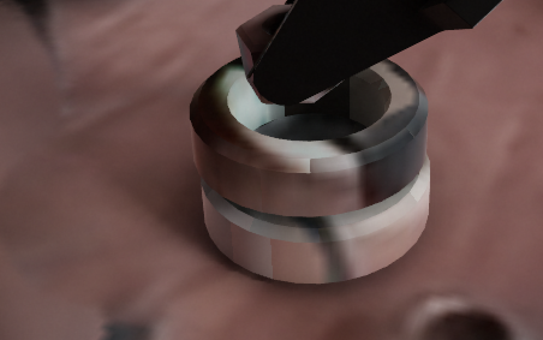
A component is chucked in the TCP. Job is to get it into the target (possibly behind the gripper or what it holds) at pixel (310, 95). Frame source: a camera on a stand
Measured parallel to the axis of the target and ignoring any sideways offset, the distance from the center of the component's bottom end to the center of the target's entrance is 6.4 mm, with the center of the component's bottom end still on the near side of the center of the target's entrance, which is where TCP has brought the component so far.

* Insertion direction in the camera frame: [-0.03, 0.84, 0.53]
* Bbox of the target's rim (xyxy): [229, 56, 389, 140]
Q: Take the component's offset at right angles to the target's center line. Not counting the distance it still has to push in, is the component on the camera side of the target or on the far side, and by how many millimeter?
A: On the camera side, 6.1 mm.
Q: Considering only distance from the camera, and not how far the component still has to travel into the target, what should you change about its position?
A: Move it farther from the camera
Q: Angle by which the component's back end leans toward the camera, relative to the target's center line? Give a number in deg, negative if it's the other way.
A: -1
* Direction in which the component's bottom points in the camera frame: [0.10, 0.85, 0.52]
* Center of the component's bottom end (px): (298, 81)
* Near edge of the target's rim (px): (311, 141)
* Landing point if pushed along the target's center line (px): (299, 117)
